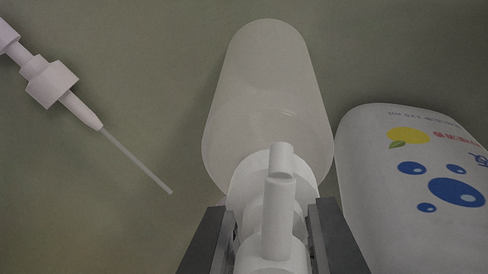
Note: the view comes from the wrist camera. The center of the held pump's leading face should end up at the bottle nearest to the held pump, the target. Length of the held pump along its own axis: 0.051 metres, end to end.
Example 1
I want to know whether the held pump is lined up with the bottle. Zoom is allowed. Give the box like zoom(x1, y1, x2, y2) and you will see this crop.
zoom(100, 14, 360, 274)
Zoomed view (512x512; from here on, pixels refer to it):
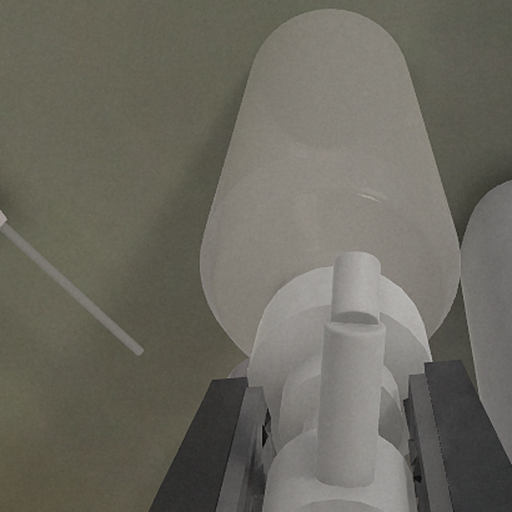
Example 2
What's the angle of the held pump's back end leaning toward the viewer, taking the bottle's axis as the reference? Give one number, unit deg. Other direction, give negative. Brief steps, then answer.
Leading end at [341, 344]
30 mm back along its center line: [341, 444]
If it were straight, that would be at [344, 492]
The difference has a component of 43.4 px toward the viewer
At about 6.61 px/mm, that's 43.4 / 6.61 = 6.6 mm
Its back end leans asin(6.6 / 30) = 13° that way, so its leading end points away from the viewer
Answer: 13
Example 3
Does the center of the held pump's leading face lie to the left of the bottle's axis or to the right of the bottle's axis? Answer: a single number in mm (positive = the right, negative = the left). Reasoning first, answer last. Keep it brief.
Leading end at [341, 344], bottle at [329, 310]
Gap along the axis ≈ 12.1 mm
Pushed straight on, it lands at [340, 301]
Its miss has a component of 10.8 px to the right
Scale that way ≈ 6.22 px/mm
Offset = 10.8 / 6.22 = 1.7 mm
Answer: 1.7
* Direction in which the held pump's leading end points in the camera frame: [0.06, -0.26, 0.96]
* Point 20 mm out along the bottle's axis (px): [329, 386]
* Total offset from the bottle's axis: 2.4 mm
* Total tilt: 13°
